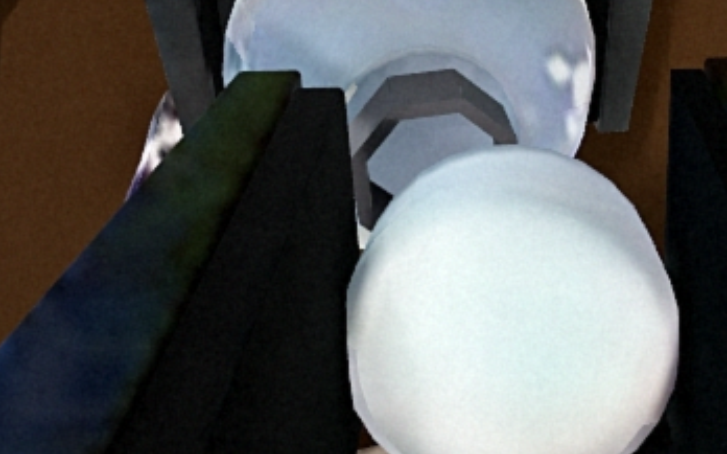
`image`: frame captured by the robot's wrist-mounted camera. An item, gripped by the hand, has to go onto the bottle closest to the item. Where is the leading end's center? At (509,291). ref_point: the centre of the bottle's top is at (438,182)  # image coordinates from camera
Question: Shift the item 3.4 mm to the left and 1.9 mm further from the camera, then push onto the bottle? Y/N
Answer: No. Tilt the item's rear end 6° to the right and 13° further from the camera, pivoting on its leading end. Then make that move, and guide it straight on.
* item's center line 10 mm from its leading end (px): (509,339)
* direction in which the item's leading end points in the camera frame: [0.01, -0.23, 0.97]
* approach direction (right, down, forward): [-0.14, -0.40, 0.90]
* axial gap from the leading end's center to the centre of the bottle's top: 26.5 mm
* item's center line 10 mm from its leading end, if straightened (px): (533,365)
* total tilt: 14°
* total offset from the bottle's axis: 3.9 mm
